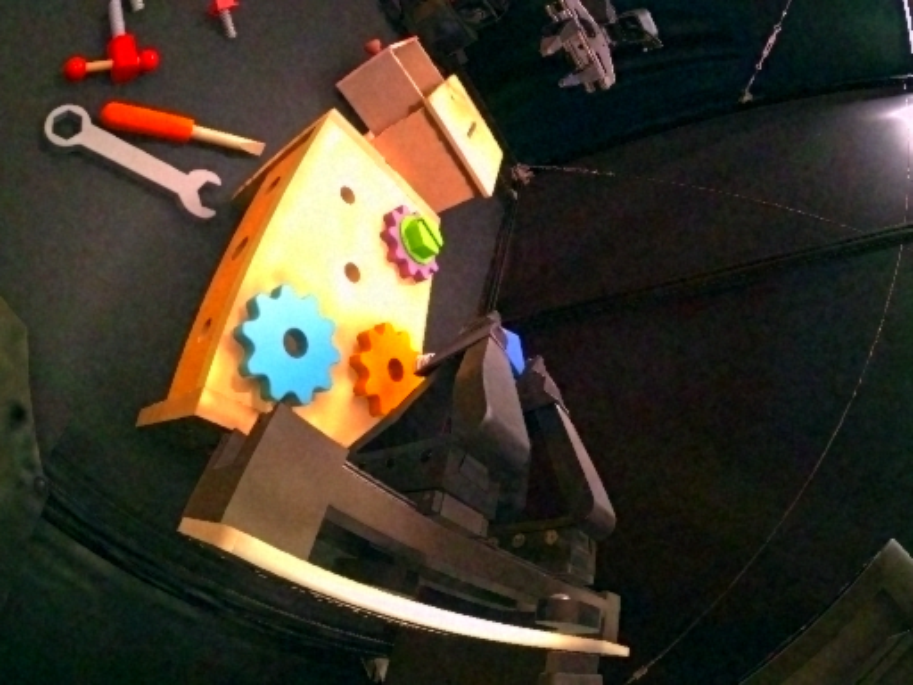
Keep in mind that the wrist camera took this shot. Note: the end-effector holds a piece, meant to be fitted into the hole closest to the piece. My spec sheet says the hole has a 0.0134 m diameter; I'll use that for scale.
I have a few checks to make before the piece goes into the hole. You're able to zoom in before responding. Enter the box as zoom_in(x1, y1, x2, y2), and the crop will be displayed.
zoom_in(350, 280, 530, 460)
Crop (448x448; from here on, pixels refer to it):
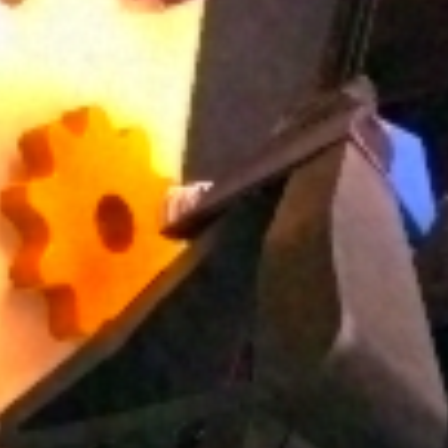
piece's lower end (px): [173, 212]
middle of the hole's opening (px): [115, 223]
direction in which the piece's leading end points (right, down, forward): [-0.66, 0.10, 0.74]
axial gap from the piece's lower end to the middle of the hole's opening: 16.1 mm
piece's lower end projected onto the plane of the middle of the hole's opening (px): [115, 224]
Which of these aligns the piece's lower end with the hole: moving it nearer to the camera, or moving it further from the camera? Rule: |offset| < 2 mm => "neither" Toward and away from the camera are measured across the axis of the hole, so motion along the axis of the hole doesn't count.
neither
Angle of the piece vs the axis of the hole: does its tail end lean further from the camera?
no
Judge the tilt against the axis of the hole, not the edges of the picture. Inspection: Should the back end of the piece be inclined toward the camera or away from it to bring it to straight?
The back end should be inclined 17.2° away from the camera.
